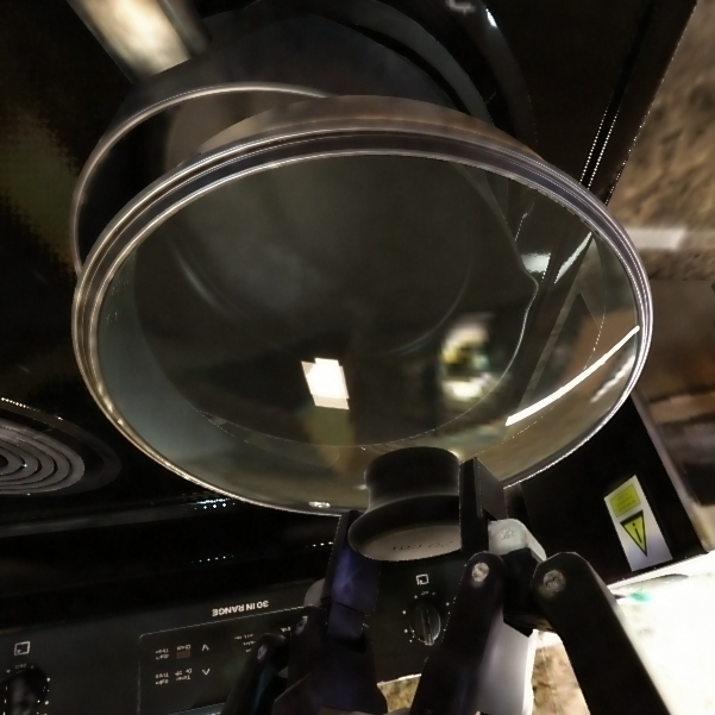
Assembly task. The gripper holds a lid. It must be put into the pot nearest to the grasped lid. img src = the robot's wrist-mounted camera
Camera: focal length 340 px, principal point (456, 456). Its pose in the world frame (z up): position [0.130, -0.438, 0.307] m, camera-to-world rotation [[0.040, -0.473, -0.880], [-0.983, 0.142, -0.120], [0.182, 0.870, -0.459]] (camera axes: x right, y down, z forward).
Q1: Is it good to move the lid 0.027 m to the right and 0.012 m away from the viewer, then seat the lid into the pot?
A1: No. That move goes the wrong way. Shift the lid 0.027 m to the left and 0.012 m away from the viewer. Then slide it straight in.
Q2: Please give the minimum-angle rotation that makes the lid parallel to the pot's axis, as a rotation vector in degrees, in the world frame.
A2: [1, -1, 0]
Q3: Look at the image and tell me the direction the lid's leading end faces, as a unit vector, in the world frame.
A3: [-0.01, -0.01, -1.00]
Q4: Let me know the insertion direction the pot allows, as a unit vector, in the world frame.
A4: [0.00, 0.00, -1.00]
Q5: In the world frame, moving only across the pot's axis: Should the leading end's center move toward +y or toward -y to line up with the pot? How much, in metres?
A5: +y, 0.028 m
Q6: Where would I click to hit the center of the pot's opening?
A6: (345, 349)
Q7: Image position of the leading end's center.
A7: (401, 378)
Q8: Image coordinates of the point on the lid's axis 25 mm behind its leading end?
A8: (406, 419)
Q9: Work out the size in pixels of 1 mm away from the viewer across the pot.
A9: 1.4
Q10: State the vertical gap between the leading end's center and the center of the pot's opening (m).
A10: 0.033 m
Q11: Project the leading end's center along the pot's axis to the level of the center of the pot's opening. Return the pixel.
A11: (395, 331)
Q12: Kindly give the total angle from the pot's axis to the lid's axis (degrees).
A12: 1°
